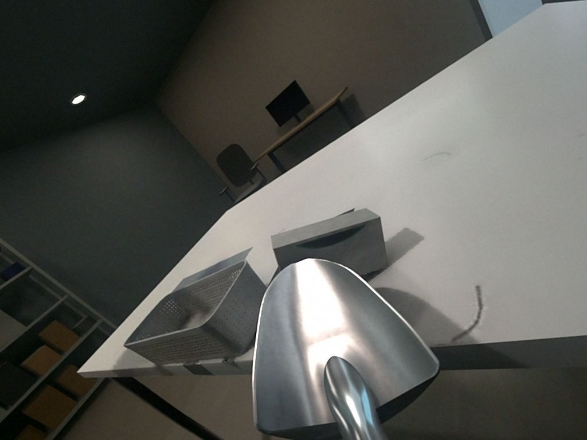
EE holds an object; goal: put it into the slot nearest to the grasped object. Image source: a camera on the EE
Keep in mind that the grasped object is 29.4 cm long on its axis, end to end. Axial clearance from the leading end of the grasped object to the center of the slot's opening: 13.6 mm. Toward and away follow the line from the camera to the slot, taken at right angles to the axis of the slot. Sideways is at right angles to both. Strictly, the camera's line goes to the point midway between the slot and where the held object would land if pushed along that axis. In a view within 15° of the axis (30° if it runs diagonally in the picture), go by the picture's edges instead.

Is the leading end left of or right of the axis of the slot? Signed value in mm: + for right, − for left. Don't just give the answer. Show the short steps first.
Leading end at [299, 261], slot at [331, 240]
Gap along the axis ≈ 13.6 mm
Pushed straight in, it lands at [296, 255]
Its miss has a component of 37.9 px left
Scale that way ≈ 1.13 px/mm
Offset = 37.9 / 1.13 = 33.5 mm
Answer: -33.5
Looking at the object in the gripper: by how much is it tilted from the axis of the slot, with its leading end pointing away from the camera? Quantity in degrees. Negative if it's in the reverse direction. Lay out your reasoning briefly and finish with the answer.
Leading end at [299, 261]
50 mm back along its center line: [311, 295]
If it were straight, that would be at [310, 294]
The difference has a component of 1.9 px farther from the camera
At about 1.31 px/mm, that's 1.9 / 1.31 = 1.5 mm
Its rear end leans asin(1.5 / 50) = 2° that way, so its leading end points closer to the camera
Answer: -2
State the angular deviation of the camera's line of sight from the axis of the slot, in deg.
26
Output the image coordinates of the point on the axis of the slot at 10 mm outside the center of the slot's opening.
[334, 244]
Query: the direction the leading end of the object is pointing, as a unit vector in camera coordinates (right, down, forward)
[-0.15, -0.30, 0.94]
